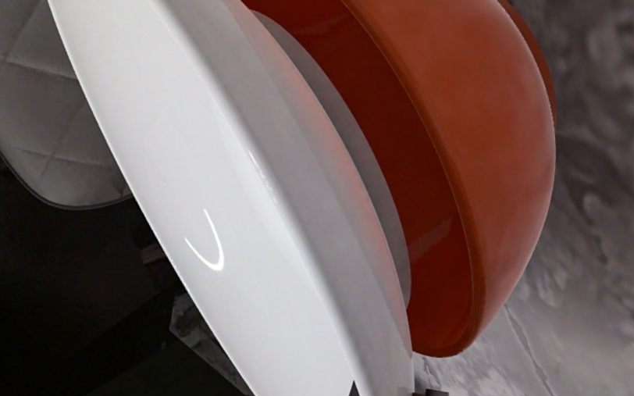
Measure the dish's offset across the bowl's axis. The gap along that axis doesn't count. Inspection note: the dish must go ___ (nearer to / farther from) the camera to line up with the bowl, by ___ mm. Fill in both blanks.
Nearer to, 4.9 mm
